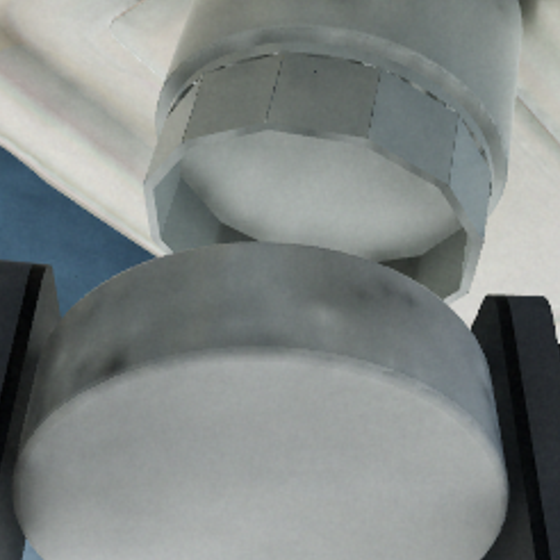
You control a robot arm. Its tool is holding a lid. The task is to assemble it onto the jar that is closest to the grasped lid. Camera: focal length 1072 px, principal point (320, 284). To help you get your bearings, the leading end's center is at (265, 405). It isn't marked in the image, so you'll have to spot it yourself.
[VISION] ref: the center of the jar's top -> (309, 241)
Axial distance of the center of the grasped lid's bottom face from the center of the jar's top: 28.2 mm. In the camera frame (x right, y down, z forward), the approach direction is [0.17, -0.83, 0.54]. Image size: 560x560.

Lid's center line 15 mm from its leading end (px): (262, 511)
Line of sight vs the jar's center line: 55°
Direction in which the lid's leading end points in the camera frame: [-0.02, -0.70, 0.72]
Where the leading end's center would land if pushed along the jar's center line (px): (306, 218)
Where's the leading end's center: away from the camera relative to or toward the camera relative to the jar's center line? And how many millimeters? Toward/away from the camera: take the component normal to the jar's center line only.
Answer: Toward, 5.2 mm
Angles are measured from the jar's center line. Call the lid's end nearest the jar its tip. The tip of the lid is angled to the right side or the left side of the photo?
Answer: It is angled to the left side.
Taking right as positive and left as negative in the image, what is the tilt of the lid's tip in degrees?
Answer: -9°
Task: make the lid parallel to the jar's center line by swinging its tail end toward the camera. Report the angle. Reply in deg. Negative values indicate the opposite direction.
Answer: -14
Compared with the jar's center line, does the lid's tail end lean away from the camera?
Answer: No
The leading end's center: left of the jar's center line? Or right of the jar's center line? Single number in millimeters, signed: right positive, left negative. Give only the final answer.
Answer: -1.1
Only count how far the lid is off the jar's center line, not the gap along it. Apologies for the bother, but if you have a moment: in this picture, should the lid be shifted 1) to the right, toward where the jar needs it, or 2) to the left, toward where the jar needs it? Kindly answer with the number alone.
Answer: 1
